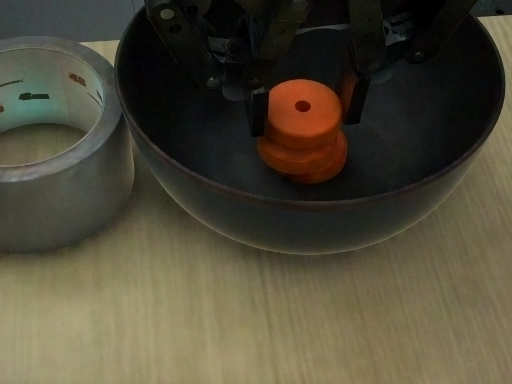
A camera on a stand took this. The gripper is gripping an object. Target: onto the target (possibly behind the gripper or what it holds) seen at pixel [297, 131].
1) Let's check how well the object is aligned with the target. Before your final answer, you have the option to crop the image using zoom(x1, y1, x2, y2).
zoom(230, 70, 370, 210)
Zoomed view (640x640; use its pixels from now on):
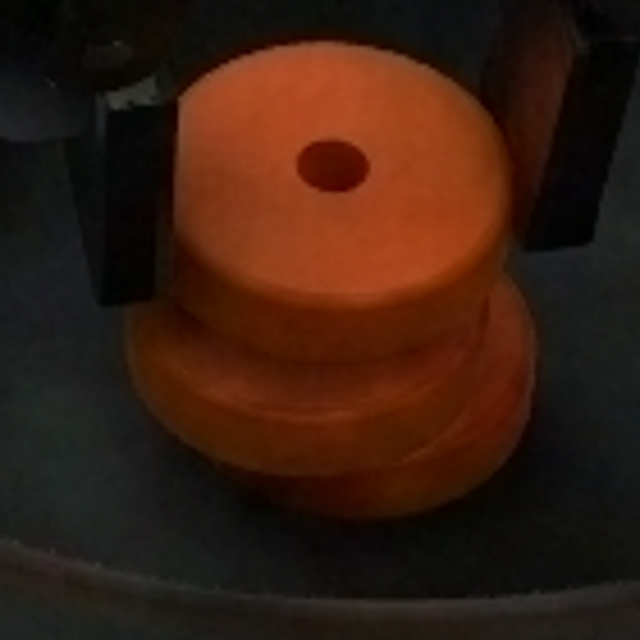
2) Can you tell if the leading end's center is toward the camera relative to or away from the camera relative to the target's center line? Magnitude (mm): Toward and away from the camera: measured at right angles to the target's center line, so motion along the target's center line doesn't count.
3.2 mm away
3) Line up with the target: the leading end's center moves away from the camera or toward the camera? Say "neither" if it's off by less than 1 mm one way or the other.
Toward
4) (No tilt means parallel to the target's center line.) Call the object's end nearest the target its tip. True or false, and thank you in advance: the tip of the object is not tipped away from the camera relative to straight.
False
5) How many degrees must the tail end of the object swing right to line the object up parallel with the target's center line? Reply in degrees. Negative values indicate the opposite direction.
-1.1
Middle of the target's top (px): x=309, y=281
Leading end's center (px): x=326, y=234
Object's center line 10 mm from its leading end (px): x=332, y=166
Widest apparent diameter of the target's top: 359 px
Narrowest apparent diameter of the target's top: 246 px
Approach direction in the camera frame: [-0.01, 0.68, 0.73]
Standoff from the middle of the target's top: 3.6 mm
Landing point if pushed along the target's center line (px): x=325, y=260
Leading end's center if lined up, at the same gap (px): x=310, y=255
